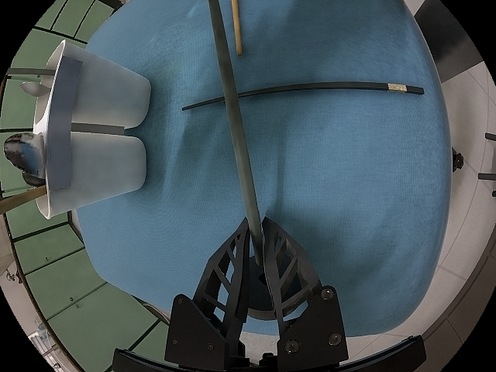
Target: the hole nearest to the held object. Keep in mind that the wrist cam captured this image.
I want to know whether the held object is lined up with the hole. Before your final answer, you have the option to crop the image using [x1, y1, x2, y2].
[220, 220, 320, 320]
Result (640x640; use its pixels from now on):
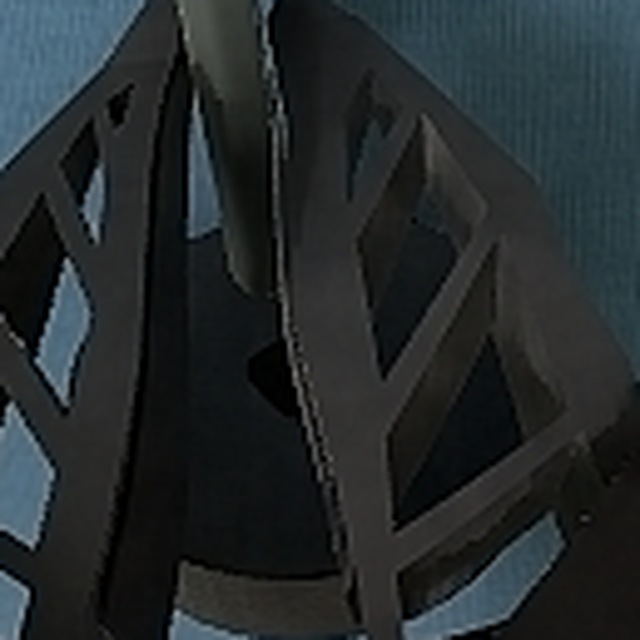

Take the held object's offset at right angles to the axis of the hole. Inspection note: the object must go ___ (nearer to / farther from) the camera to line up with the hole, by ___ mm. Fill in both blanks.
Nearer to, 4 mm

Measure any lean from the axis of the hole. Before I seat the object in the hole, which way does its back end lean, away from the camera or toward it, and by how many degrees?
Away from the camera, by 3.0 degrees.

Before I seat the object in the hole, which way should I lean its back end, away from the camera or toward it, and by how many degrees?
Toward the camera, by 3.0 degrees.

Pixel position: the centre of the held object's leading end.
(267, 279)

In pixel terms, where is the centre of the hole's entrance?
(303, 370)

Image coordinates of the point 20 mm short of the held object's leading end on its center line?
(243, 148)

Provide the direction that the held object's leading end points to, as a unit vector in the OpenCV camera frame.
[0.17, 0.92, 0.35]

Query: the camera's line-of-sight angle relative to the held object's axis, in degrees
45.1

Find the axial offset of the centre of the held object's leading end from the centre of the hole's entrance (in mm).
14

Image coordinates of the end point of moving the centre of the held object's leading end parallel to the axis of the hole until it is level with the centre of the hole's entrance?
(279, 350)

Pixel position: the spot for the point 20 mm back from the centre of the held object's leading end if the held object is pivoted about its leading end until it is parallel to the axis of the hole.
(247, 154)
